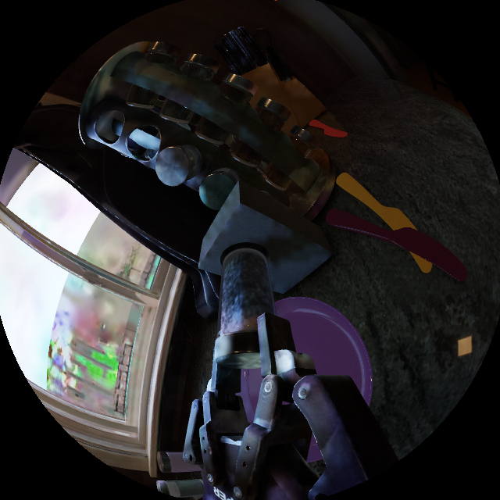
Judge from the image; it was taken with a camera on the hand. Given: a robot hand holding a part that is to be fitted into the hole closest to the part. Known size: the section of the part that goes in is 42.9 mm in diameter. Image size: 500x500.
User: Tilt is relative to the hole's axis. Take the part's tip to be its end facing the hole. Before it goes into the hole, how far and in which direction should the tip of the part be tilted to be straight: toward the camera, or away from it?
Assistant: 6.0° toward the camera
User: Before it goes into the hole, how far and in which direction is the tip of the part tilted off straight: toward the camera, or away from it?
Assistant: 6.0° away from the camera
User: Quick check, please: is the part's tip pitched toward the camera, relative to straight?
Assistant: No
